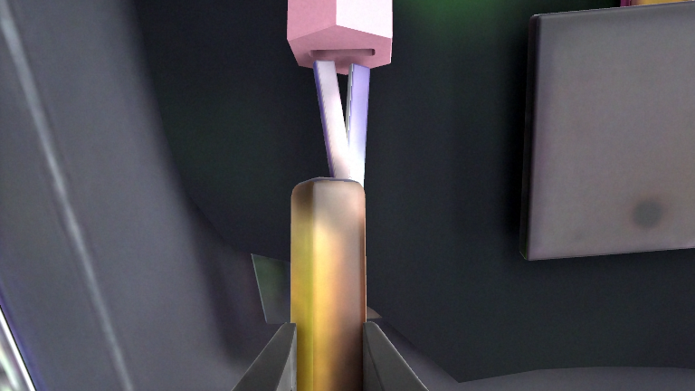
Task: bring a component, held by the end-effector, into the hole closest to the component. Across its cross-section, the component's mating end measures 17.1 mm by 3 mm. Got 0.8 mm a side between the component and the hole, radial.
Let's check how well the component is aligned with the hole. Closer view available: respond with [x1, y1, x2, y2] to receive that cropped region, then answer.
[200, 0, 470, 270]
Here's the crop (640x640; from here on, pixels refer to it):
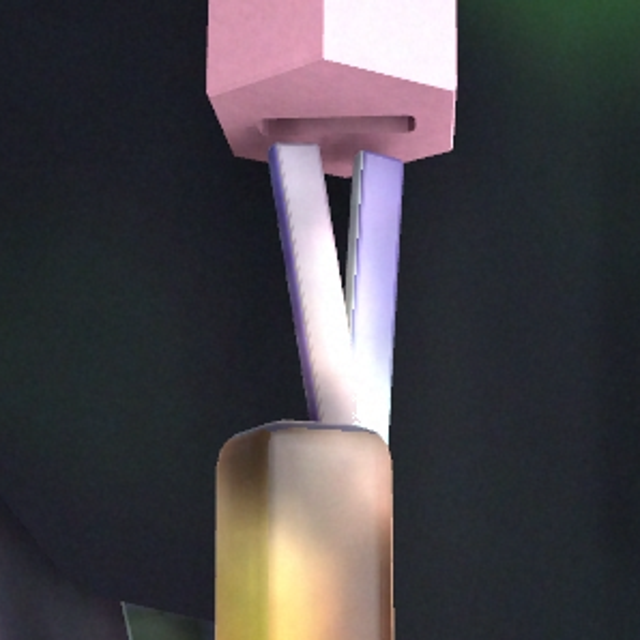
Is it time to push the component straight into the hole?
Not yet. Turn the component 30° anticlockwise, as seen from its rear end. Then push it straight in.
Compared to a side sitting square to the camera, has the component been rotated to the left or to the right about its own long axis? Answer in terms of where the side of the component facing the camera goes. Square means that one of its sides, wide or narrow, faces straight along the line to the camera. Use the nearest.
Right
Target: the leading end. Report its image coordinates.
[337, 147]
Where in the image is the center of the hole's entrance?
[336, 125]
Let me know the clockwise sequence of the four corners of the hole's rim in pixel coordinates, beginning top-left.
[254, 118], [415, 114], [415, 132], [261, 135]
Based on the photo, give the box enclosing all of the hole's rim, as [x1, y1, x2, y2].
[254, 114, 415, 135]
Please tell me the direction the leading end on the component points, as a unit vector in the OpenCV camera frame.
[0.00, -0.99, 0.11]
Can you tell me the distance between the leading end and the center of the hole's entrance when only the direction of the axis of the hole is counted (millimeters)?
2 mm
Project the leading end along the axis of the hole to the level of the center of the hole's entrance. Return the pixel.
[337, 127]
